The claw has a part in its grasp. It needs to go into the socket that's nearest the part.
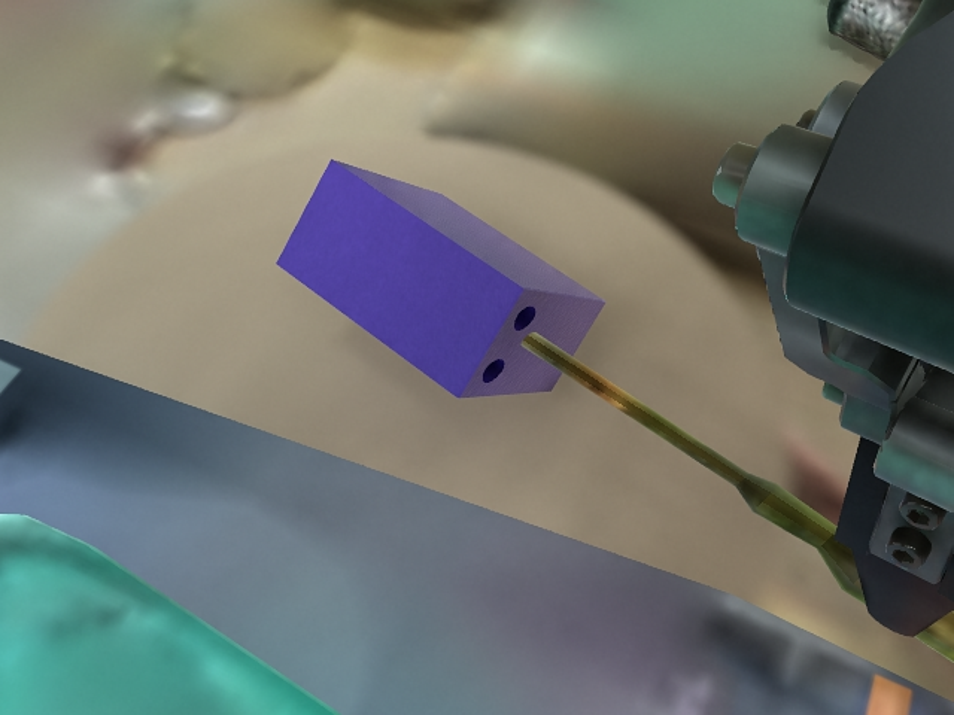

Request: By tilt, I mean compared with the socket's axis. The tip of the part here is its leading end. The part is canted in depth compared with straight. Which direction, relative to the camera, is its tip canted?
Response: Toward the camera
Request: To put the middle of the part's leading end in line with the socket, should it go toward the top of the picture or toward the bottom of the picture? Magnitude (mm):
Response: Up, 2.8 mm
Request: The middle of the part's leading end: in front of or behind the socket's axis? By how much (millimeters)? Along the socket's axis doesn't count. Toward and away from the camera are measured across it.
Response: In front, 2.0 mm
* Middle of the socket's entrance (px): x=524, y=318
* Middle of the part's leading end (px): x=527, y=337
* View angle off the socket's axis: 70°
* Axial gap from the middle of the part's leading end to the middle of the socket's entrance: 3.3 mm
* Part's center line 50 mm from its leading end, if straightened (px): x=755, y=495
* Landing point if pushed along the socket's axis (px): x=513, y=328
